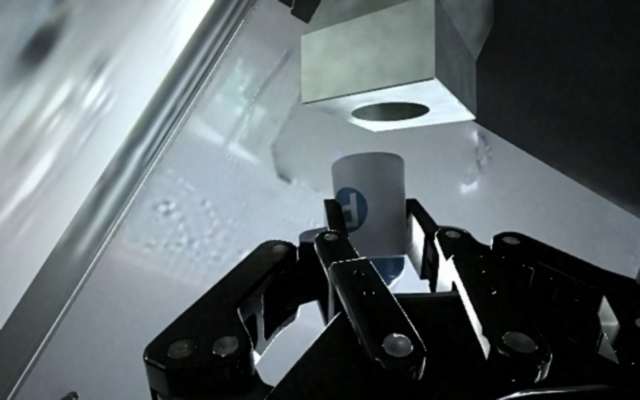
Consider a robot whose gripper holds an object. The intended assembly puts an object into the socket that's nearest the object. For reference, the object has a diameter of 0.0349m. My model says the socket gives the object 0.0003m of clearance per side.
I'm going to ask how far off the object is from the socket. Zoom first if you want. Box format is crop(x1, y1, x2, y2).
crop(270, 50, 530, 310)
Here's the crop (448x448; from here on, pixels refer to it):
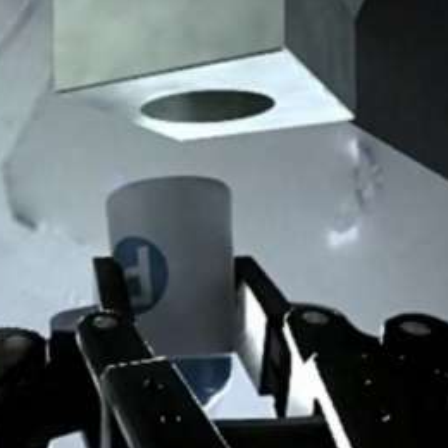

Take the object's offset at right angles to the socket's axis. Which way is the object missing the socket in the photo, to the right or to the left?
It's missing it to the left.

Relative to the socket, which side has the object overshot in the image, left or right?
Left

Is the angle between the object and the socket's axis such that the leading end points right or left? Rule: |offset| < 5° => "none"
none

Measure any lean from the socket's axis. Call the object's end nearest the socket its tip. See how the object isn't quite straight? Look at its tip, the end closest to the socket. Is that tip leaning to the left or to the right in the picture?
Left

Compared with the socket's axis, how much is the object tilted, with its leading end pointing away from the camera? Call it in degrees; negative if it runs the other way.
8

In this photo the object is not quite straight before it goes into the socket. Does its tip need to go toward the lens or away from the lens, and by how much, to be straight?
Toward the lens, 8°
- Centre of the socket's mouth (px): [206, 108]
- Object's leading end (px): [167, 191]
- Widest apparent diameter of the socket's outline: 135 px
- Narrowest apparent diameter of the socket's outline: 32 px
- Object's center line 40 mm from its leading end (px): [176, 336]
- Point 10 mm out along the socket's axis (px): [206, 145]
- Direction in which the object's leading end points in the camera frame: [-0.04, -0.99, 0.16]
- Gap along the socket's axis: 22 mm
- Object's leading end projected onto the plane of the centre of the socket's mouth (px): [166, 112]
